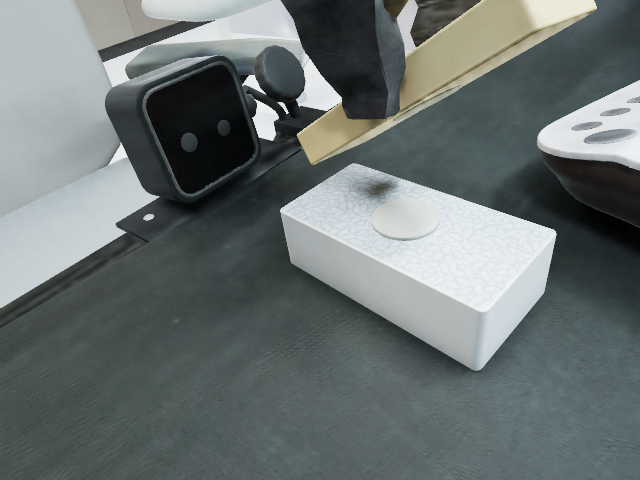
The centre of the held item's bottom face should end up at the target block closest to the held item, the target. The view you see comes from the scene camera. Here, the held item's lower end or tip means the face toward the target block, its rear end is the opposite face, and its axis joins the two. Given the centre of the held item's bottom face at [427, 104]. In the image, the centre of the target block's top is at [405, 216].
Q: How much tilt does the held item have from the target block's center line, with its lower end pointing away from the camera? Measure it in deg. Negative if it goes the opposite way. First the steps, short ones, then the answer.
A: If it were straight, the held item would be seen about 67° from end-on
It's seen about 93° from end-on
Its rear end leans 93 - 67 = 26° away from the camera, so its lower end points towards the camera
Answer: -26
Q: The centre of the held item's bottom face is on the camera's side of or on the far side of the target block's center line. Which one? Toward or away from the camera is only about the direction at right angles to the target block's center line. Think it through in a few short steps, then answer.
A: Lower end at [427, 104], target block at [405, 216]
Gap along the axis ≈ 30.0 mm
Pushed straight on, it lands at [426, 205]
Its miss has a component of 11.0 px away from the camera
Scale that way ≈ 2.02 px/mm
Offset = 11.0 / 2.02 = 5.4 mm
Answer: Far side
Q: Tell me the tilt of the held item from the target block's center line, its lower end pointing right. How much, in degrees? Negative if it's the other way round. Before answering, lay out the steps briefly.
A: Lower end at [427, 104]
10 mm back along its center line: [410, 67]
If it were straight, that would be at [428, 64]
The difference has a component of 17.5 px left
At about 4.25 px/mm, that's 17.5 / 4.25 = 4.1 mm
Its rear end leans asin(4.1 / 10) = 24° that way, so its lower end points right
Answer: 24
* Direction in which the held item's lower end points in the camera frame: [0.44, 0.89, 0.09]
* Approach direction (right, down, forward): [0.12, 0.79, 0.60]
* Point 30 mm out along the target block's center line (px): [403, 115]
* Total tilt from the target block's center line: 36°
